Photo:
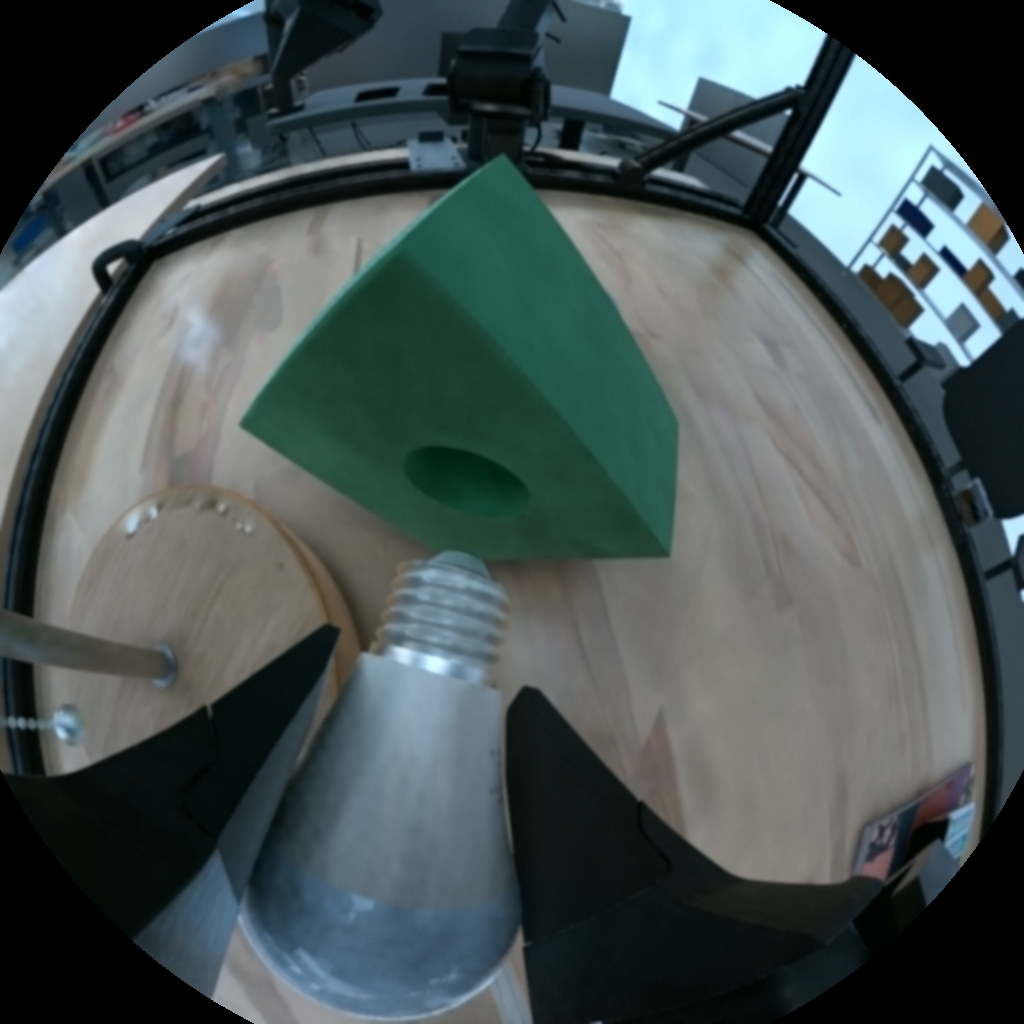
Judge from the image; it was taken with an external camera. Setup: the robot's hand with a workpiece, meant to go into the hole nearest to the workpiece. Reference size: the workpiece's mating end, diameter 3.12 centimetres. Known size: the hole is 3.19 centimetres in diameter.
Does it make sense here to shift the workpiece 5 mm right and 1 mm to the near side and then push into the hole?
Not yet. That move goes the wrong way. Tilt the workpiece's rear end 4° to the far side, pivoting on its leading end. Move the workpiece 5 mm left and 1 mm to the near side. Then push it straight in.
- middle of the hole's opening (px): [465, 486]
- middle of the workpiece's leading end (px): [465, 554]
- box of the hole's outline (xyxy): [402, 446, 531, 518]
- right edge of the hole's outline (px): [529, 508]
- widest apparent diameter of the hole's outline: 136 px
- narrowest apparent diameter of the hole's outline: 59 px
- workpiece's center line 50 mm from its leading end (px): [404, 776]
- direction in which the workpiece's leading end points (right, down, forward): [0.22, -0.86, 0.46]
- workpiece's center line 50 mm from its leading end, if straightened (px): [399, 771]
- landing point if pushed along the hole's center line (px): [484, 494]
